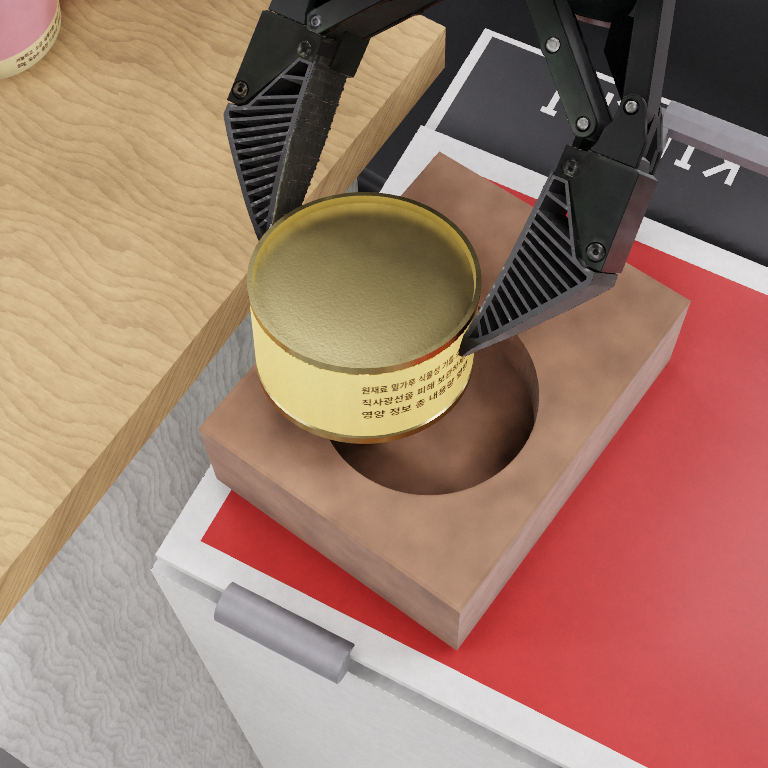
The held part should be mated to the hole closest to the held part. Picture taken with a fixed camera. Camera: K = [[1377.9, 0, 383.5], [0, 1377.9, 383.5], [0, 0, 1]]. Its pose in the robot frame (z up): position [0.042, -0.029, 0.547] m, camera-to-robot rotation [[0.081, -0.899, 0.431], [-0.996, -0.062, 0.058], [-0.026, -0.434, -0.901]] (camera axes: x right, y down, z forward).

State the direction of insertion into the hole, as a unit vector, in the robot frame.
[0.00, 0.00, -1.00]
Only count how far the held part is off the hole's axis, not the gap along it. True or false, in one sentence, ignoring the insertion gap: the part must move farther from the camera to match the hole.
False, it must not move farther from the camera.
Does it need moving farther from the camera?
No.
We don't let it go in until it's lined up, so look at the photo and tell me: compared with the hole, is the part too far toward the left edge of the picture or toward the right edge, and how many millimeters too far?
Toward the left edge, 21 mm
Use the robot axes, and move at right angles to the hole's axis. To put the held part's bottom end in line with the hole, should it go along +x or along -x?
-x
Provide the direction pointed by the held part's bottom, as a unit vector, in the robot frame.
[-0.20, 0.02, -0.98]
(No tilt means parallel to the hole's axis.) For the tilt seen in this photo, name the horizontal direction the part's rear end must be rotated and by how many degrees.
Left, 2°
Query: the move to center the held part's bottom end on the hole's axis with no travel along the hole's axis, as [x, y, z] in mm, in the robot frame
[-8.9, -22.3, 0.0]
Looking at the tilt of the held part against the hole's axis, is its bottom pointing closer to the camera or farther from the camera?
closer
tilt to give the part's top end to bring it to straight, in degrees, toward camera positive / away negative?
+11°
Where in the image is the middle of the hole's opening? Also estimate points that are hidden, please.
[428, 391]
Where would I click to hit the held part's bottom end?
[364, 353]
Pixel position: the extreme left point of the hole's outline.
[317, 396]
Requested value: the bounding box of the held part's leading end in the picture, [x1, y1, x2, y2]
[255, 272, 473, 443]
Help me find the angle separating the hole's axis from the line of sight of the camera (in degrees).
25 degrees
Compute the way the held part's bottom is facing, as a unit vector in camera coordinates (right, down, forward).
[-0.01, 0.60, 0.80]
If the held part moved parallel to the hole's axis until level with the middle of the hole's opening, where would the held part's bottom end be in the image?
[365, 364]
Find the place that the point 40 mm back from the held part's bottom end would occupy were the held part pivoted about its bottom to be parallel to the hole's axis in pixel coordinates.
[359, 296]
